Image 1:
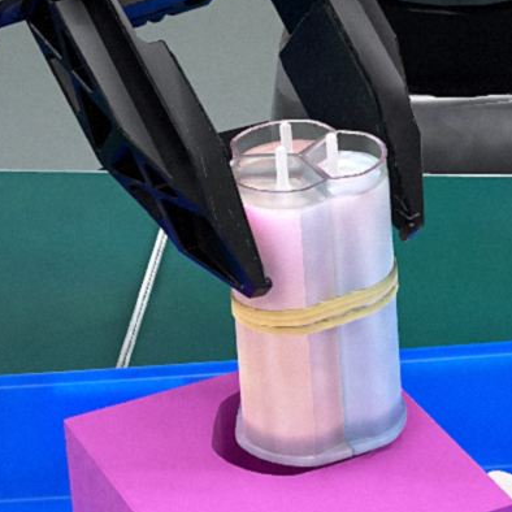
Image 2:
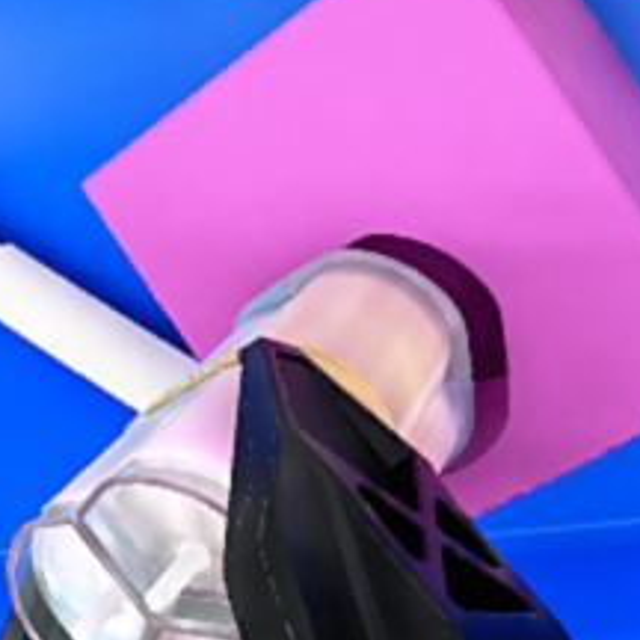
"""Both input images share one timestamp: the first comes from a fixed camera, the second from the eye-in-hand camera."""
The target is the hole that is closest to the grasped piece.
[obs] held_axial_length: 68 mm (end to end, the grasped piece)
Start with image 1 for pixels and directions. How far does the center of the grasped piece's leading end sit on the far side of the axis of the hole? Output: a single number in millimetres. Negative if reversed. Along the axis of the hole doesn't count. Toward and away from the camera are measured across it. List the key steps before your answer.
Image 1: leading end at (318, 419), hole at (295, 425)
Image 2: leading end at (355, 373), hole at (387, 362)
Let g be the gap along the axis, d the offset away from image 1's camera, and s the offset to the right in image 1
s ≈ 5.0 mm
In image 1 it looks 1.2 mm out along the axis: 0.84 g + 0.54 d = 1.2
In image 2 it looks -2.7 mm across the axis (right is positive): 0.73 d - 0.68 s = -2.7
Solving: g = 0.8 mm, d = 1.0 mm
Answer: 1.0
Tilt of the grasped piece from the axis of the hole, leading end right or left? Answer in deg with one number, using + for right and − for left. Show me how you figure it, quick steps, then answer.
Leading end at (318, 419)
50 mm back along its center line: (304, 214)
If it were straight, that would be at (309, 216)
The difference has a component of 5.0 px left
At about 4.82 px/mm, that's 5.0 / 4.82 = 1.0 mm
Its back end leans asin(1.0 / 50) = 1° that way, so its leading end points right
Answer: 1
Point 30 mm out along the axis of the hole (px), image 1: (289, 306)
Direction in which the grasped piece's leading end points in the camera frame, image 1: [0.05, 0.86, 0.50]
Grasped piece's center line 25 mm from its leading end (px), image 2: (294, 450)
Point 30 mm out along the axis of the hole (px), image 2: (311, 455)
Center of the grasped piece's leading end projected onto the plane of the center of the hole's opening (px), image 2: (357, 371)
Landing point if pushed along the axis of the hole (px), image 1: (318, 422)
